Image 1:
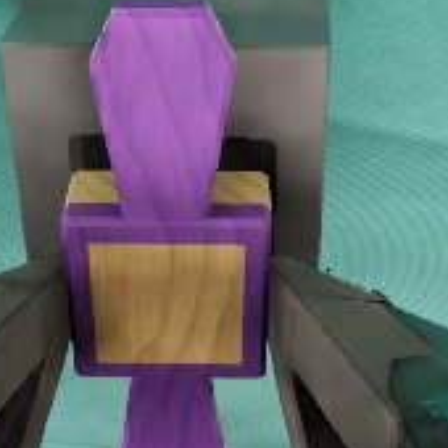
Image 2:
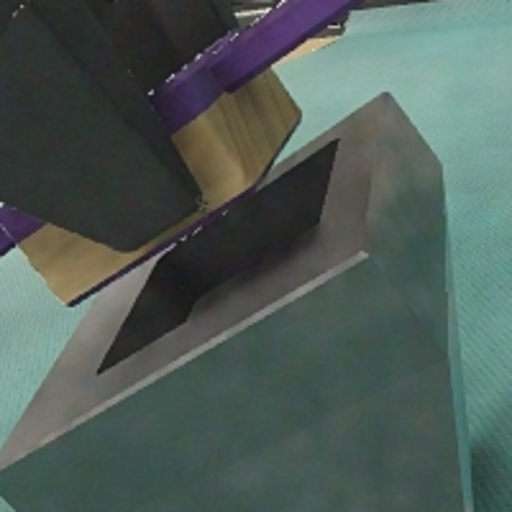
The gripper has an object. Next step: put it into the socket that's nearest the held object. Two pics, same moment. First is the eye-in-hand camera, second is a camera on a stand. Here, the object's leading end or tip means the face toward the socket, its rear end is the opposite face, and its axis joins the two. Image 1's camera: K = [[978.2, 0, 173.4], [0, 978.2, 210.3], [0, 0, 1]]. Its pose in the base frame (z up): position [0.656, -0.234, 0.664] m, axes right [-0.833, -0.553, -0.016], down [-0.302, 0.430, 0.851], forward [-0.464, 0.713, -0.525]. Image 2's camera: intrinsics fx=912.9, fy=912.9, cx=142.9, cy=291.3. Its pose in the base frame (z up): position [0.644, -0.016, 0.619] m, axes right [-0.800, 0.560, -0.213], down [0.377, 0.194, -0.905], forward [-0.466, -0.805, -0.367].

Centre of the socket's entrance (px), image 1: [174, 226]
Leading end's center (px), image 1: [171, 248]
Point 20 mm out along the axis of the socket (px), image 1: [159, 293]
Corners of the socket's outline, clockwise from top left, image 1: [66, 133], [276, 139], [273, 311], [83, 302]
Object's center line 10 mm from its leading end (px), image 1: [169, 283]
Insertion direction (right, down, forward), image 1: [0.12, -0.52, 0.85]
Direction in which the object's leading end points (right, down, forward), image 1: [0.04, -0.54, 0.84]
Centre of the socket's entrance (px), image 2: [222, 251]
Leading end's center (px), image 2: [191, 211]
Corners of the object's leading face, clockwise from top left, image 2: [143, 224], [308, 116], [259, 192], [63, 314]
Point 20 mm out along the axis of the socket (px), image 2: [127, 137]
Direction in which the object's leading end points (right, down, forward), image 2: [0.60, 0.78, 0.17]
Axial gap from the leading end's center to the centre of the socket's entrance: 7 mm
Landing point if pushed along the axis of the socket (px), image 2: [223, 249]
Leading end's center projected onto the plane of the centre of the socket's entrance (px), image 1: [176, 226]
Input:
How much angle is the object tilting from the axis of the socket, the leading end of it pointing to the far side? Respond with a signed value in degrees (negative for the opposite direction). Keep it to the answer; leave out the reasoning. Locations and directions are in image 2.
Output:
-4
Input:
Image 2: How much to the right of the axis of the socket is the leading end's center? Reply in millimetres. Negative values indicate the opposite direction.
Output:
0
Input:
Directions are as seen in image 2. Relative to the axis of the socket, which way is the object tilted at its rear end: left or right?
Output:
Right
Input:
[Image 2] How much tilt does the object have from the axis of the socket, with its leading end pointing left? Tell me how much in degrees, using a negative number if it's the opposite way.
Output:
+3
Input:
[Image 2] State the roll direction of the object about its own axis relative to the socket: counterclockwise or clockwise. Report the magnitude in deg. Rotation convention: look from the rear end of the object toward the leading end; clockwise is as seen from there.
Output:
1° clockwise
